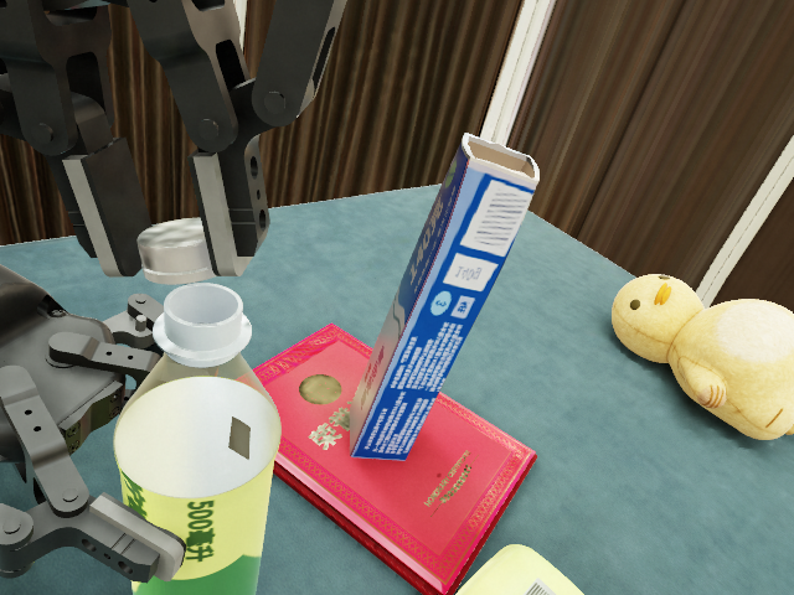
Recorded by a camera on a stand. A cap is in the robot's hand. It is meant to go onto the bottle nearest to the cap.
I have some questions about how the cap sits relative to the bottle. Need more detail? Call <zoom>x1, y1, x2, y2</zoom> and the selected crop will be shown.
<zoom>60, 190, 270, 400</zoom>
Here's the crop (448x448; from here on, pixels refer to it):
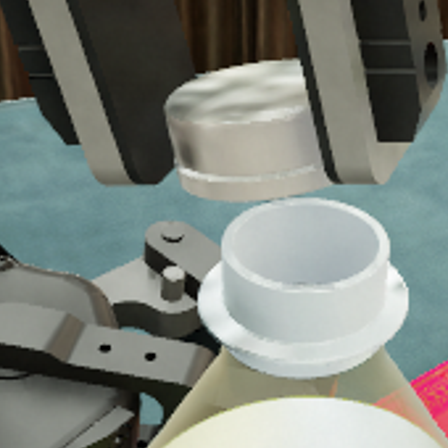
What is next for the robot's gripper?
Swing the cap's upper end 12 deg to the right and 12 deg nearer to the camera, pivoting on its lower end. Move the cap 4.3 mm to the right and 2.5 mm nearer to the camera. Then slide it straight on.
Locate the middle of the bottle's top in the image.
(307, 241)
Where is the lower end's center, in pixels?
(279, 163)
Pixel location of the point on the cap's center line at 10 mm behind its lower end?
(265, 101)
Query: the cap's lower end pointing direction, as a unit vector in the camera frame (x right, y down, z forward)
[0.04, 0.90, 0.44]
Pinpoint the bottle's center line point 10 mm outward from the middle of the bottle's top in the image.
(309, 188)
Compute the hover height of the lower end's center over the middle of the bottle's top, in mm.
12.6
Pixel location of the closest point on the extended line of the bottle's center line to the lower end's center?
(309, 174)
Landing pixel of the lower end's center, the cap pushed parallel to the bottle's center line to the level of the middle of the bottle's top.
(278, 231)
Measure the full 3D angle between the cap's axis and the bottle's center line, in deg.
17
